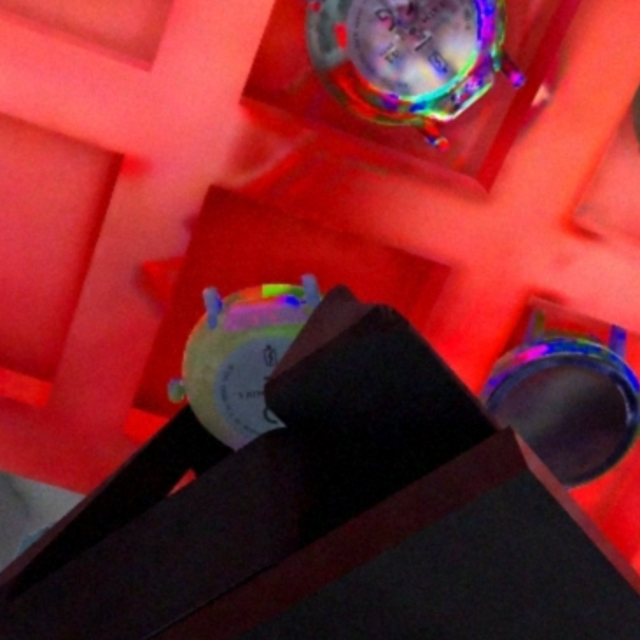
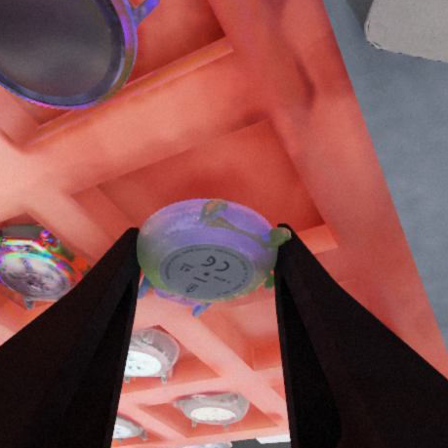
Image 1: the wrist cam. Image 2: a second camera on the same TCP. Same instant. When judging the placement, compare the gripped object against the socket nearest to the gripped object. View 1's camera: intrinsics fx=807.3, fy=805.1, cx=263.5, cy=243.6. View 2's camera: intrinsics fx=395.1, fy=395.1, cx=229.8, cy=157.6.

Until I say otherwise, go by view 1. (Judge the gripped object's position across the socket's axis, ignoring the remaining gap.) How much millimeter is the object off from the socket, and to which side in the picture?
0.8 mm to the left
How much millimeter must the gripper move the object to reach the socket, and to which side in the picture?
0.8 mm to the right
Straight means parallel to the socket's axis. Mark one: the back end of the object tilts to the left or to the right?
left
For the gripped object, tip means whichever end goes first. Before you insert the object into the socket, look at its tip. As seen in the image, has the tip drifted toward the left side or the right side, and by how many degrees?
The right side, 3 degrees
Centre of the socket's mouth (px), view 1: (280, 352)
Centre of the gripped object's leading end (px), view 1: (278, 366)
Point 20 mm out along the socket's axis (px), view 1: (283, 396)
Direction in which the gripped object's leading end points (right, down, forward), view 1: [0.04, -0.37, 0.93]
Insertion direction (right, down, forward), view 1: [-0.01, -0.34, 0.94]
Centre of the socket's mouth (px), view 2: (209, 222)
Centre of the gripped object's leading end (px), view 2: (208, 242)
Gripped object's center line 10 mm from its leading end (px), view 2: (206, 270)
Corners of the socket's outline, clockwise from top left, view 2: (68, 194), (268, 115), (339, 247), (170, 292)
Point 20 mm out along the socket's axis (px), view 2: (203, 275)
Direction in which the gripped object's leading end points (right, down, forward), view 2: [-0.01, -0.64, 0.77]
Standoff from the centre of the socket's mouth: 7.5 mm
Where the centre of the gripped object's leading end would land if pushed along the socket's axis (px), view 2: (210, 224)
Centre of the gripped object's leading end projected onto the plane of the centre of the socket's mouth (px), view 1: (277, 350)
